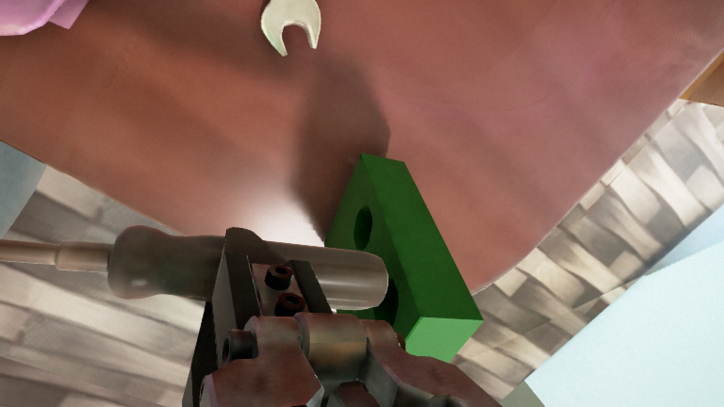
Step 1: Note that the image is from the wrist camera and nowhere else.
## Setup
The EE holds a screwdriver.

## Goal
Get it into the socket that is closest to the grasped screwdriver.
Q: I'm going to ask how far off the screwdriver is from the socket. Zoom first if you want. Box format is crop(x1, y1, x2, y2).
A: crop(130, 67, 470, 407)
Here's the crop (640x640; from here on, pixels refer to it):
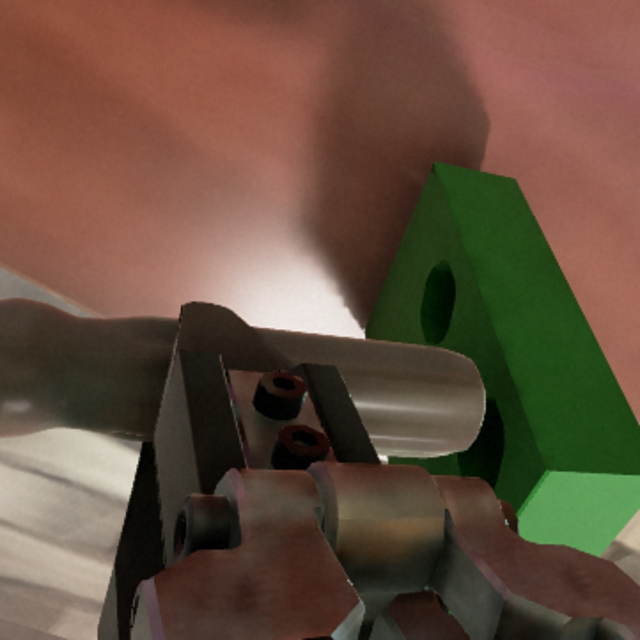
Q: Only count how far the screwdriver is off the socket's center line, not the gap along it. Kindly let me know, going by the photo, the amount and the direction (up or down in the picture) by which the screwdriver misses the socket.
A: Up, 7.5 mm
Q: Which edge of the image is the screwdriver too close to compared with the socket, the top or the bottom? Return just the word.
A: top
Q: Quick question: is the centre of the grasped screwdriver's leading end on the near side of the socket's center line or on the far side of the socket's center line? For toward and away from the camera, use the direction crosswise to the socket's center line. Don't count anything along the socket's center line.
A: Near side
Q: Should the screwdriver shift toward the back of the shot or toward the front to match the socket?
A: Toward the back
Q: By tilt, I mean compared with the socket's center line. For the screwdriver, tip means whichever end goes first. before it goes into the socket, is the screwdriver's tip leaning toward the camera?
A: no
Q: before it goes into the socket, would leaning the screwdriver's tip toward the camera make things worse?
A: no
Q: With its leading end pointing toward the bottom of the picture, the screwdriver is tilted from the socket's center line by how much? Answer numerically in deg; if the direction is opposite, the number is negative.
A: 0
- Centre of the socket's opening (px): (479, 444)
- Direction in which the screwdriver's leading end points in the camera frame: [0.87, 0.16, 0.46]
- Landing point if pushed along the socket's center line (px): (506, 408)
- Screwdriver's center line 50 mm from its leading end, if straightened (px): (203, 382)
